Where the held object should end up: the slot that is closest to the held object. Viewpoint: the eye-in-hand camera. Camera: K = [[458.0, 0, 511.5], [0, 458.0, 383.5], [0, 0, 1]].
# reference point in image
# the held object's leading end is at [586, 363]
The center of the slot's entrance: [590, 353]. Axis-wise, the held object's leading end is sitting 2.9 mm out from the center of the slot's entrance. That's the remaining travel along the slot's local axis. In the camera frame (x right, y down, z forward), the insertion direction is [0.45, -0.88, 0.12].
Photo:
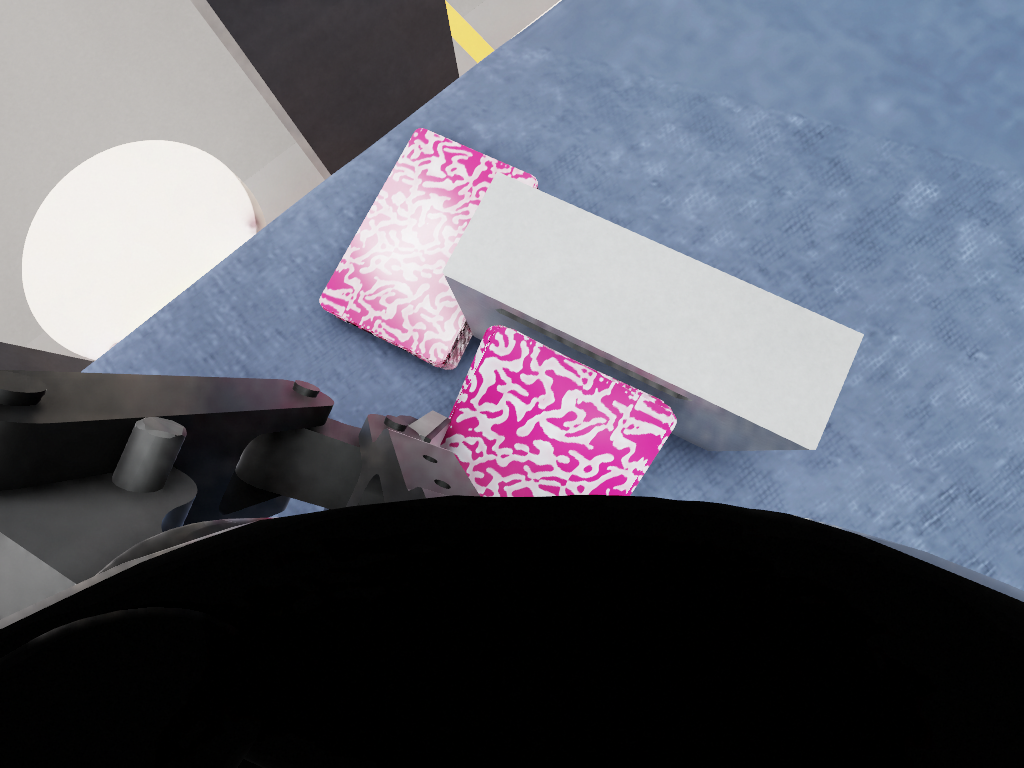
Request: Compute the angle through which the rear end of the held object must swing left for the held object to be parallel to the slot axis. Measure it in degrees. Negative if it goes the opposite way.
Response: -1
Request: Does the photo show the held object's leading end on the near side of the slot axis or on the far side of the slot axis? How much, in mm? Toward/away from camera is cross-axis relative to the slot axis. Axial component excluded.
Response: Far side, 0.5 mm
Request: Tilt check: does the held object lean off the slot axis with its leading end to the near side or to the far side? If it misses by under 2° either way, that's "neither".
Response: Near side
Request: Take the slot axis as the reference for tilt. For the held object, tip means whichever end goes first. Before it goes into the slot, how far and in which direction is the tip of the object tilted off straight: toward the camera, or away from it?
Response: 21° toward the camera
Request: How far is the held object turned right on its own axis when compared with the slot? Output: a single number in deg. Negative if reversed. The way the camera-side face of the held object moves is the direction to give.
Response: 7
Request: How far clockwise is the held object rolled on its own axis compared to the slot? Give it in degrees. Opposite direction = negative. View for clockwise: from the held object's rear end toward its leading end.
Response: 7
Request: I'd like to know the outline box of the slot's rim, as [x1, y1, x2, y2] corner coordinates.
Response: [495, 308, 692, 401]
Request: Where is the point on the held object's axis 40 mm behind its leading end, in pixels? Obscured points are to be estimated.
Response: [527, 477]
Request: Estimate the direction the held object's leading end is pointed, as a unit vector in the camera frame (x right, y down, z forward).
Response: [0.42, -0.87, -0.25]
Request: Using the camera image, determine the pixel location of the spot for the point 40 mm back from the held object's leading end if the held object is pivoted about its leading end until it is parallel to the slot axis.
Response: [524, 489]
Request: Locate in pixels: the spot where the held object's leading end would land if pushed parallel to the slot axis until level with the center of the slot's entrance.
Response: [591, 354]
